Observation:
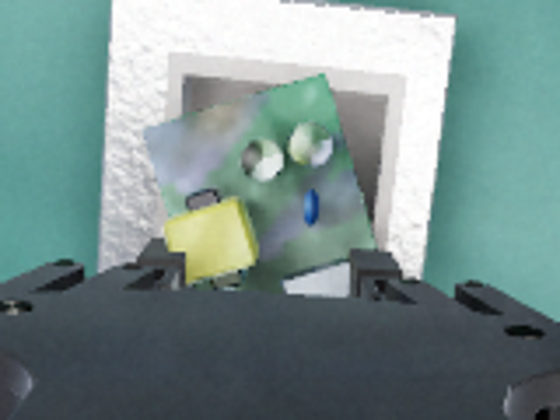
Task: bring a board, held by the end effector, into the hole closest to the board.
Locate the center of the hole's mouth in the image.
[273, 217]

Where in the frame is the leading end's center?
[270, 223]

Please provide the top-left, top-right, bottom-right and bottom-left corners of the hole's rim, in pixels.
[183, 73], [389, 94], [358, 353], [165, 330]

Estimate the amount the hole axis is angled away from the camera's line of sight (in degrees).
11°

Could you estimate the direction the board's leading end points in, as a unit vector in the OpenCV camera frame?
[-0.02, -0.12, 0.99]

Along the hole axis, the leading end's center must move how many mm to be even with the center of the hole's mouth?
Can't tell exactly when looking along the axis: probably 2 to 22 mm. A side view would settle it.

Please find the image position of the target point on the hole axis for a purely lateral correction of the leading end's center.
[270, 223]

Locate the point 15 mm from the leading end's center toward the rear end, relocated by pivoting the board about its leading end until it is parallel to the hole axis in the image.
[262, 238]

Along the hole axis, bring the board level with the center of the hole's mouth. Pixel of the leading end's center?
[274, 217]

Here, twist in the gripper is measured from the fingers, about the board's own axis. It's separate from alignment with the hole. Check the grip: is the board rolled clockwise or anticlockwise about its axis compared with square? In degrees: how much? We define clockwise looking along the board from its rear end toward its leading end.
anticlockwise, 20°

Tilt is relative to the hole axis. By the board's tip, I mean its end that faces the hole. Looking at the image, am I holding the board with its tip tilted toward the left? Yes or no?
Yes

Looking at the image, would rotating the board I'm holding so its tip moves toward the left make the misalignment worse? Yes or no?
Yes

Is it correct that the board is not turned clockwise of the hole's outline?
Yes

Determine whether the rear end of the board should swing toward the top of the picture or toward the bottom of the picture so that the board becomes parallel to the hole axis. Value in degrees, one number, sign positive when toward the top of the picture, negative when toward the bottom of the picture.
-6
